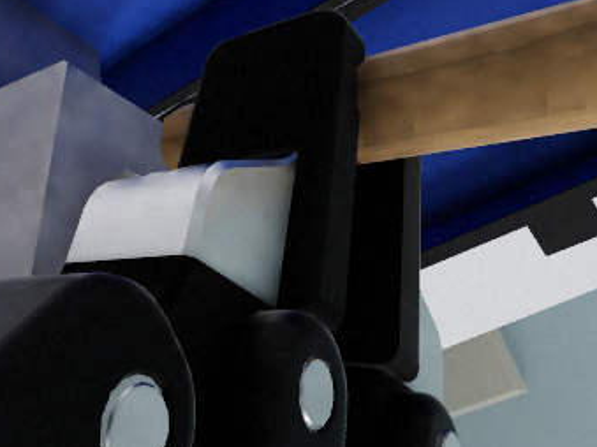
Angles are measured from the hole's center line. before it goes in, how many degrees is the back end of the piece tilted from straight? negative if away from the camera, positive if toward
+8°
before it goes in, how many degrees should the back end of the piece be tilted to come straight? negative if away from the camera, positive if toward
-8°
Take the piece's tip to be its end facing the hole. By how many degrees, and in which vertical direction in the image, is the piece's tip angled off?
4° up
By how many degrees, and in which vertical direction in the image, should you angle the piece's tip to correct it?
4° down
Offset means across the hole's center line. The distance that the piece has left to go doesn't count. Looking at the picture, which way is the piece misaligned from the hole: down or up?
Up
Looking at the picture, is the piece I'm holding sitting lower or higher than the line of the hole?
higher
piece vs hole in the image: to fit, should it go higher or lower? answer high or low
low
